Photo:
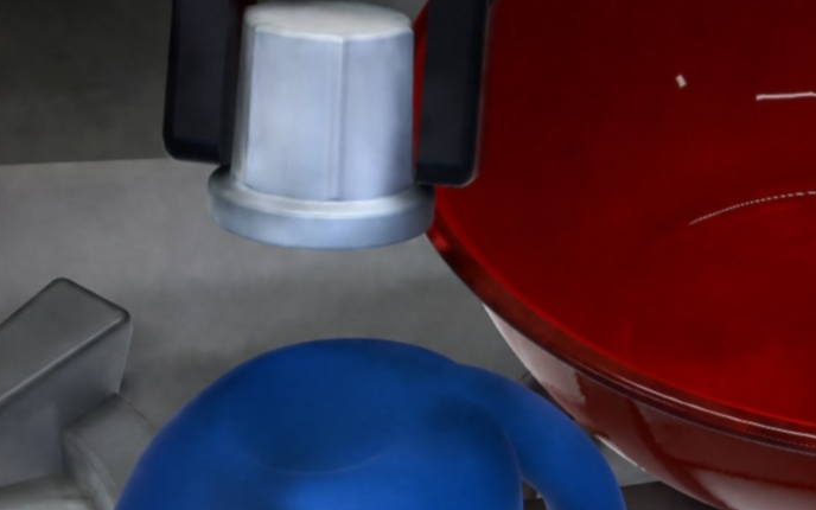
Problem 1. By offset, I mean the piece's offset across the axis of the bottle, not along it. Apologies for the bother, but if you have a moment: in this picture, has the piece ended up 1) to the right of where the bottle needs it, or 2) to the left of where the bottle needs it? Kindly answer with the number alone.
1
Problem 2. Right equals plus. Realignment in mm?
-1 mm
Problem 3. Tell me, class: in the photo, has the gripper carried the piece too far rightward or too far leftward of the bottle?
It has carried it too far rightward.
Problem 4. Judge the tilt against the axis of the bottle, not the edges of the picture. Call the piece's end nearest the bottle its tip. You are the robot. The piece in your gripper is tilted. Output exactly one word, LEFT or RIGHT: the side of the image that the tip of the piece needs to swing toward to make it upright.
RIGHT
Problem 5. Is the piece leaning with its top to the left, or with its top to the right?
Top to the right
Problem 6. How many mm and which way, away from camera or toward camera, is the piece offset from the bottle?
5 mm away from the camera.
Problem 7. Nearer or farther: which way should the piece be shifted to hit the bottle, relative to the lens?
Nearer
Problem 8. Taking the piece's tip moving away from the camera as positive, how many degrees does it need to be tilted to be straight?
21°
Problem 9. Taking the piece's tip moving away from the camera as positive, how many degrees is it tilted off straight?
-21°
